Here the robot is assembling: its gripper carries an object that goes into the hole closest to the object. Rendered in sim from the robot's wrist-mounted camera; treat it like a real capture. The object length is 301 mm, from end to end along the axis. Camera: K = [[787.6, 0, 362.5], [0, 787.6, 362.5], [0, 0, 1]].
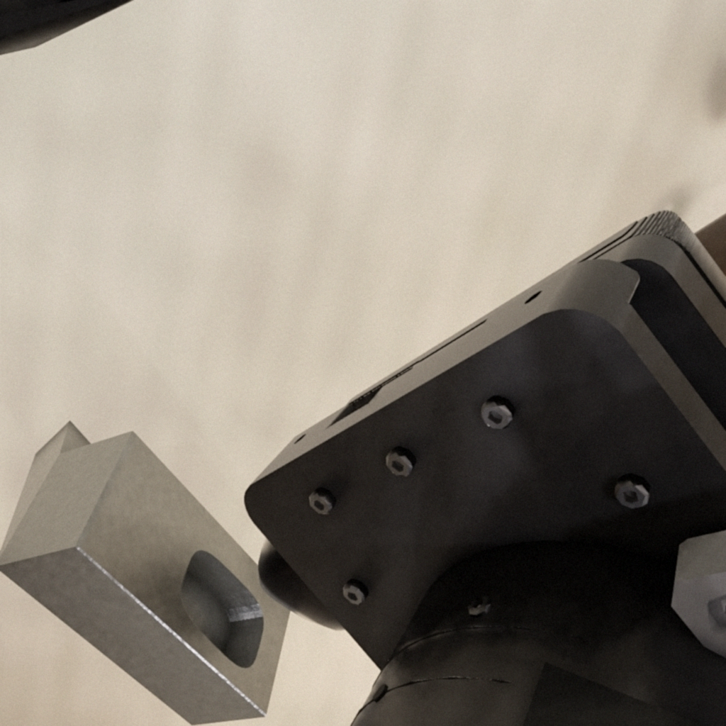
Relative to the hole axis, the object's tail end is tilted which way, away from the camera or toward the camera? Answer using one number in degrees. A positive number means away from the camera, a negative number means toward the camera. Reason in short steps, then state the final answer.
Leading end at (291, 589)
10 mm back along its center line: (310, 579)
If it were straight, that would be at (317, 584)
The difference has a component of 4.5 px toward the camera
At about 1.59 px/mm, that's 4.5 / 1.59 = 2.8 mm
Its tail end leans asin(2.8 / 10) = 16° that way, so its leading end points away from the camera
=> -16

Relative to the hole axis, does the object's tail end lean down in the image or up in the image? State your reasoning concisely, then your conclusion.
Leading end at (291, 589)
10 mm back along its center line: (310, 579)
If it were straight, that would be at (317, 584)
The difference has a component of 6.6 px up in the image
At about 3.22 px/mm, that's 6.6 / 3.22 = 2.0 mm
Its tail end leans asin(2.0 / 10) = 12° that way, so its leading end points down in the image
=> Up

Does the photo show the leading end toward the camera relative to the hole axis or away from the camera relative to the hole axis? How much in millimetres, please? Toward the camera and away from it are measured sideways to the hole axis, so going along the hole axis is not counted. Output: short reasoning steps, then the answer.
Leading end at (291, 589), hole at (224, 608)
Gap along the axis ≈ 13.7 mm
Pushed straight in, it lands at (257, 596)
Its miss has a component of 33.7 px away from the camera
Scale that way ≈ 1.83 px/mm
Offset = 33.7 / 1.83 = 18.4 mm
=> Away, 18.4 mm

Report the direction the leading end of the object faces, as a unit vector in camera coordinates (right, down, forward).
[-0.66, 0.50, 0.57]

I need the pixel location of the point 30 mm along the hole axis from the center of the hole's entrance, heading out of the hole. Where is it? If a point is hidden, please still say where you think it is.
(306, 593)

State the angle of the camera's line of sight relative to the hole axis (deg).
53°
